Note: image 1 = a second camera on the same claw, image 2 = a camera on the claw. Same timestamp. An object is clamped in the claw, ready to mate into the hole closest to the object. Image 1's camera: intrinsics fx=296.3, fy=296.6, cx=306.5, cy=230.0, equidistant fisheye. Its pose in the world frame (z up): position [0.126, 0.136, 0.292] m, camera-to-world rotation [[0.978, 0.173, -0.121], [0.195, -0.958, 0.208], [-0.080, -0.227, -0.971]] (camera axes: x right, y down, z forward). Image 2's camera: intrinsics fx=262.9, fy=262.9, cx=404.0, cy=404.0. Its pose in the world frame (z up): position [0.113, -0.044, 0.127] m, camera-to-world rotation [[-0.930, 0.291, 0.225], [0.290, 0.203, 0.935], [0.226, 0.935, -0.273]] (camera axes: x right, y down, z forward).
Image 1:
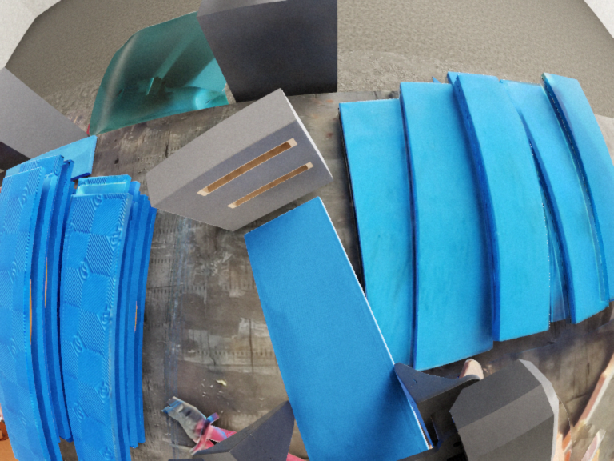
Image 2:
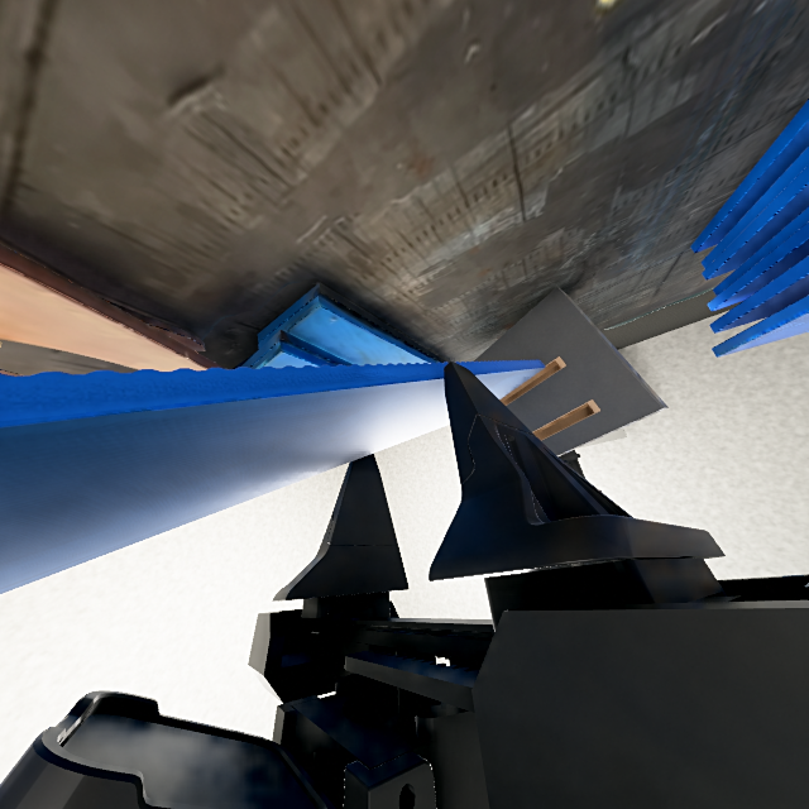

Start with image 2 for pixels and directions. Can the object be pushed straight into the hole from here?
No. Tilt the object's tail end 8° toward the top of the picture and 7° to the far side, pivoting on its leading end. Shift the object 1.9 mm toward the top of the picture. Then slide it straight in.
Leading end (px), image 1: [281, 216]
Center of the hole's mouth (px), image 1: [269, 186]
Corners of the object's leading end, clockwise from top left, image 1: [243, 232], [318, 195], [321, 199], [248, 235]
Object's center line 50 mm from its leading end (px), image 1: [301, 274]
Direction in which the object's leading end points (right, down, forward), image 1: [-0.32, -0.85, 0.41]
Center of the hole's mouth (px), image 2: [523, 387]
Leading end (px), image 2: [508, 388]
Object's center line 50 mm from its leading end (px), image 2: [481, 395]
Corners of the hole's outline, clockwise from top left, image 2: [492, 403], [555, 360], [561, 368], [496, 411]
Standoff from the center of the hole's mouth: 29.2 mm
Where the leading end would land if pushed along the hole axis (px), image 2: [523, 389]
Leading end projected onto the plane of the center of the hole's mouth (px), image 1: [269, 185]
